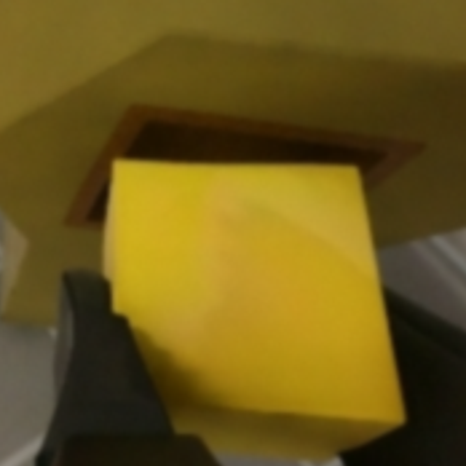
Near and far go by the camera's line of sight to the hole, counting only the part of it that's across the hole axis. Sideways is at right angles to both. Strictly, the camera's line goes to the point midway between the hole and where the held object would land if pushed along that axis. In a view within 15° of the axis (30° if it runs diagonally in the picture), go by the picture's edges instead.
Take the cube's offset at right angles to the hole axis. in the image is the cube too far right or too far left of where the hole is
too far left
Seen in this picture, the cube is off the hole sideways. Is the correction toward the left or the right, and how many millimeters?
Toward the right, 1.4 mm
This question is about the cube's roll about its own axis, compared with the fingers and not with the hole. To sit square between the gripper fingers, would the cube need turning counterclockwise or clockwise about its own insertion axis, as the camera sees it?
Clockwise
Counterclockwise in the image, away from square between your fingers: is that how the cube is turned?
Yes
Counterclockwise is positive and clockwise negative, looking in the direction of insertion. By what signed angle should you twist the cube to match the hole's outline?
-12°
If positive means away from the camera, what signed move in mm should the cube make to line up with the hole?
+8.5 mm
